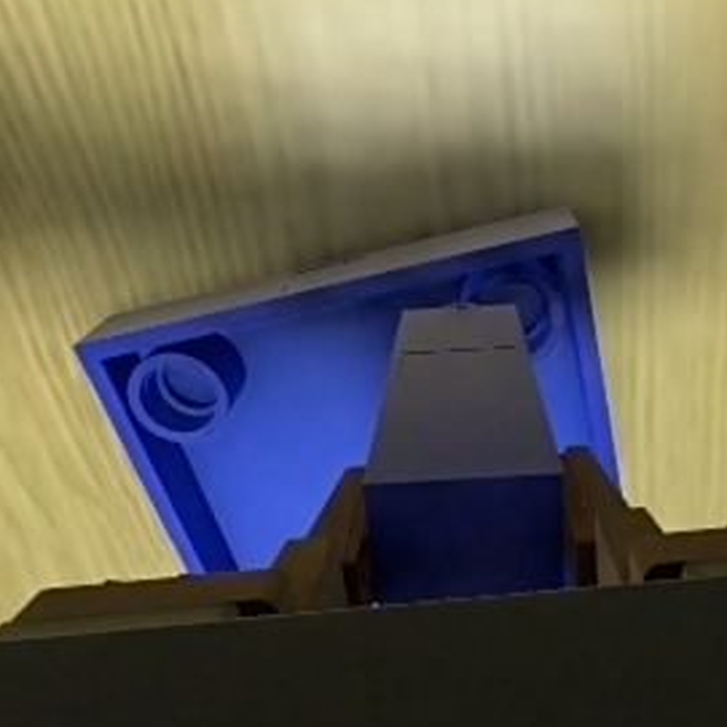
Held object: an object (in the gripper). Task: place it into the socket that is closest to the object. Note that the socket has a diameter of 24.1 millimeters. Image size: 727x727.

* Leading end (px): (460, 334)
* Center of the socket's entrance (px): (513, 322)
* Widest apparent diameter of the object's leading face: 68 px
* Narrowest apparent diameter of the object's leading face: 65 px
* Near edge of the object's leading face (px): (455, 300)
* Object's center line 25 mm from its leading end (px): (461, 360)
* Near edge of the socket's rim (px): (509, 283)
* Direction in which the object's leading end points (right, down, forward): [-0.02, -0.41, 0.91]
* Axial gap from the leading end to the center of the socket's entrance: 9.7 mm
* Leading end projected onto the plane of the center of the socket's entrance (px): (460, 323)
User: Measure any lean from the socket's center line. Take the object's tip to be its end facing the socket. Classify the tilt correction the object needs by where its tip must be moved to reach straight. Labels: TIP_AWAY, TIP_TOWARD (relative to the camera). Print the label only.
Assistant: TIP_TOWARD
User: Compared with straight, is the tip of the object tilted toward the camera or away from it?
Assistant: The tip is tilted 3° away from the camera.
